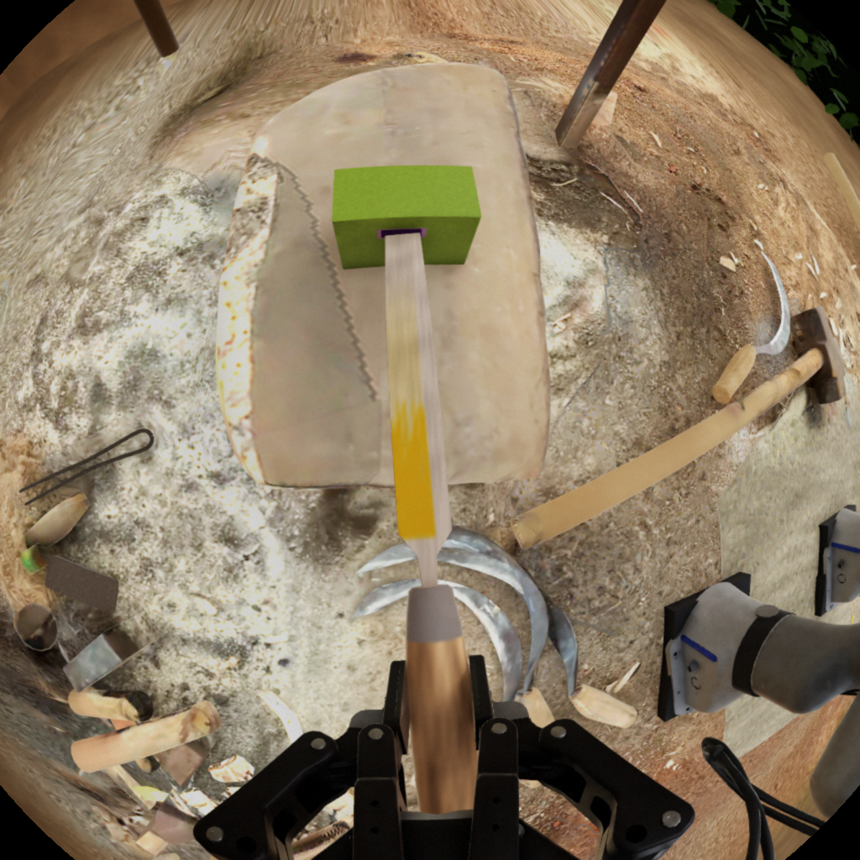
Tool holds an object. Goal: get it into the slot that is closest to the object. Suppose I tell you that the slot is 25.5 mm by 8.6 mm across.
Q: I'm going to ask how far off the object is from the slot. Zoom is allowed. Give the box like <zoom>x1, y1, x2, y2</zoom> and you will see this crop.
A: <zoom>300, 180, 510, 390</zoom>
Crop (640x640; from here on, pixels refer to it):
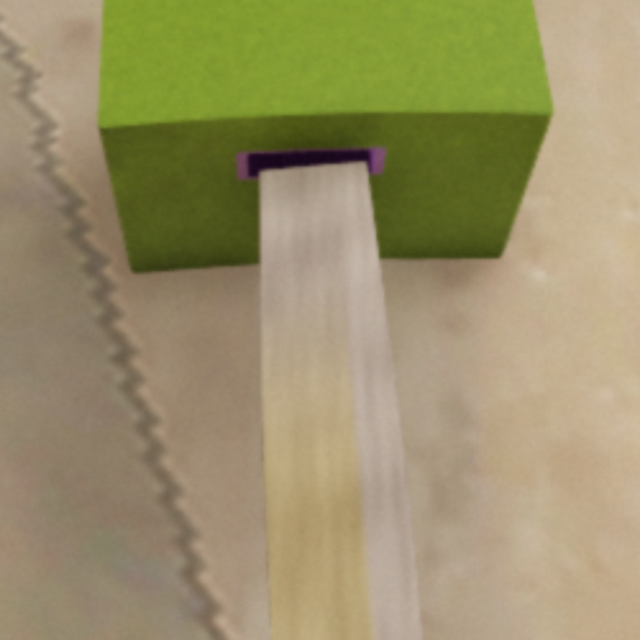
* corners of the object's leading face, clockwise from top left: [259, 170], [366, 160], [367, 178], [261, 187]
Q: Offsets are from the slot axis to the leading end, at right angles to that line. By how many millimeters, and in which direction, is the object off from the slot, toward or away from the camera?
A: 4 mm toward the camera
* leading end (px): [313, 173]
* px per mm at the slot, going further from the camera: 2.7
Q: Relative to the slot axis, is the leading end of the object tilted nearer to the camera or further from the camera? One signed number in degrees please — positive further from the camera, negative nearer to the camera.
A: 14
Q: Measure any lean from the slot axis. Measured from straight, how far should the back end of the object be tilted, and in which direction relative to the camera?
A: 14°, away from the camera
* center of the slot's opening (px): [310, 163]
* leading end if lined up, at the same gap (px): [312, 184]
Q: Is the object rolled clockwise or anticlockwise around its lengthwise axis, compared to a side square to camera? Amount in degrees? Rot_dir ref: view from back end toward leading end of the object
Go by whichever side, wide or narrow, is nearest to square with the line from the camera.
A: 1° anticlockwise
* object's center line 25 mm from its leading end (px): [319, 261]
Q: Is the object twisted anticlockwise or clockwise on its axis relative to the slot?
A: anticlockwise
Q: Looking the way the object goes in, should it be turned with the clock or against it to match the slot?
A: With it
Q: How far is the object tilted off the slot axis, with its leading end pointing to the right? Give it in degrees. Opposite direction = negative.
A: 0
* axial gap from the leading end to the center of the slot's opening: 6 mm
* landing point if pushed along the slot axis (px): [312, 151]
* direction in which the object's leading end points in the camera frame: [-0.08, -0.94, 0.33]
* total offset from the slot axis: 4 mm
